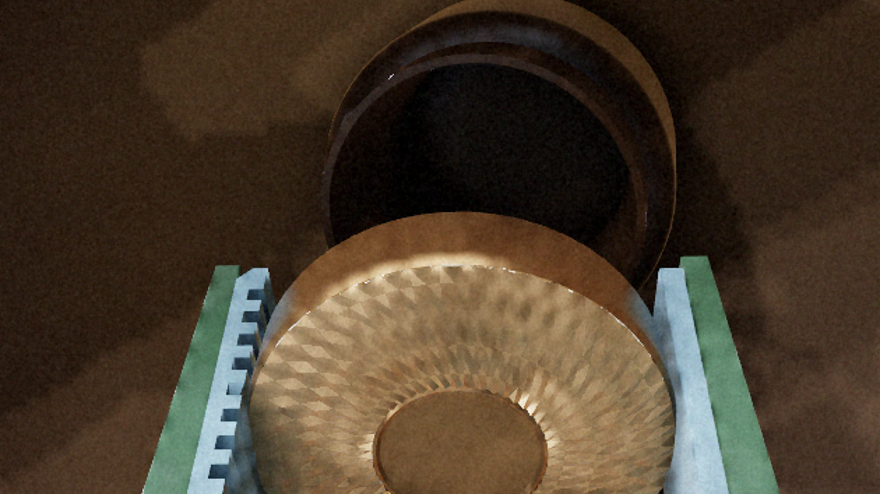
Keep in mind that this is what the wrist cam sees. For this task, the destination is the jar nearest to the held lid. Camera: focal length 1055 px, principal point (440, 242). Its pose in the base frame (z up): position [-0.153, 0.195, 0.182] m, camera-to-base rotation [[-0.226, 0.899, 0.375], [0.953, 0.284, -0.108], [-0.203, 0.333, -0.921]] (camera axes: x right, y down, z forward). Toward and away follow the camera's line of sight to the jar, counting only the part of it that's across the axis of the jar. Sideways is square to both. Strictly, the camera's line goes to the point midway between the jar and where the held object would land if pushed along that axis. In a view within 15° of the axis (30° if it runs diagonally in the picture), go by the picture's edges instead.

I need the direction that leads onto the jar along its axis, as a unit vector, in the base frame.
[0.00, 0.00, -1.00]
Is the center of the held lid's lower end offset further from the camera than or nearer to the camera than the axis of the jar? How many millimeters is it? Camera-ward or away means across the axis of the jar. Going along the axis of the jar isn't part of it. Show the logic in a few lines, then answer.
Leading end at (461, 386), jar at (478, 218)
Gap along the axis ≈ 13.4 mm
Pushed straight on, it lands at (478, 345)
Its miss has a component of 115.3 px further from the camera
Scale that way ≈ 6.33 px/mm
Offset = 115.3 / 6.33 = 18.2 mm
Answer: 18.2 mm further
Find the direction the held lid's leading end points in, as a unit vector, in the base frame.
[-0.14, -0.21, -0.97]
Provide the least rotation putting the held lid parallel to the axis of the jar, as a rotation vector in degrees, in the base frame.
[12, -8, 0]
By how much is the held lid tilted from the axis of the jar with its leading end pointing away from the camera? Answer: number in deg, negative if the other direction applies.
-6
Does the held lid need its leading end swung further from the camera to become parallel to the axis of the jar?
yes
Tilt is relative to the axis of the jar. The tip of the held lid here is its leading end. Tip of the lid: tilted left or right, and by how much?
Left by 13°
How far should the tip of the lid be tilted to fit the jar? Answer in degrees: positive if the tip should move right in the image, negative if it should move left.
+13°
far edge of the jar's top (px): (418, 352)
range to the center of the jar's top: 14.9 cm
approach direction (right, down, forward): [0.20, -0.33, 0.92]
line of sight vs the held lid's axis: 38°
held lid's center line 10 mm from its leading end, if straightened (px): (446, 422)
